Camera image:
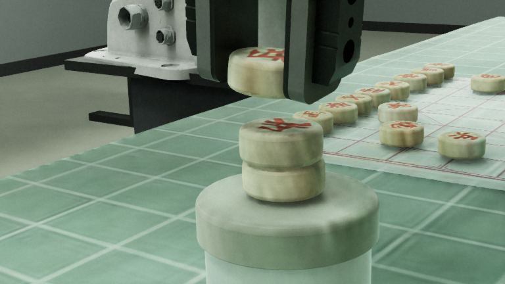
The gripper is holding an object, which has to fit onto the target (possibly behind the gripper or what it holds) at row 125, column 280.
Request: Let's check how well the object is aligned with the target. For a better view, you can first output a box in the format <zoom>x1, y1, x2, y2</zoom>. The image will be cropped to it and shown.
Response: <zoom>150, 0, 350, 200</zoom>
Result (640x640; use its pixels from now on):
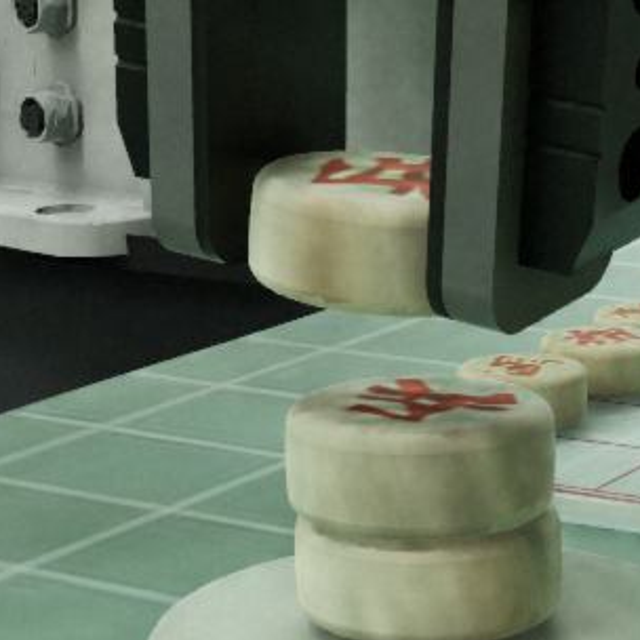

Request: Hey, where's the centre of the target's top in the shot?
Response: (419, 402)

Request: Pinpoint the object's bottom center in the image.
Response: (383, 283)

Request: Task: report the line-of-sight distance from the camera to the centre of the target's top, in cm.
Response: 23.3 cm

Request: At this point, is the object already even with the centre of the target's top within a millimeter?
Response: No

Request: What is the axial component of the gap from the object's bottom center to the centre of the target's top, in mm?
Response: 11.3

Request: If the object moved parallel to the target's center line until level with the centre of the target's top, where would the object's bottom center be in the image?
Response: (385, 403)

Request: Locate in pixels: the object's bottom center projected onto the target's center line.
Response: (416, 283)

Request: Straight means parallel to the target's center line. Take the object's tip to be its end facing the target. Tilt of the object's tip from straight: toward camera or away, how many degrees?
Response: Away, 4°

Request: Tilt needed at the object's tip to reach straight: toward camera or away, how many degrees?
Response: Toward, 4°

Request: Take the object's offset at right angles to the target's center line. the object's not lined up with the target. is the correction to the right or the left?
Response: to the right

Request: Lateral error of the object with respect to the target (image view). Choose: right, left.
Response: Left

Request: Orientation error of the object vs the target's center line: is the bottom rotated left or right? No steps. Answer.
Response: Left
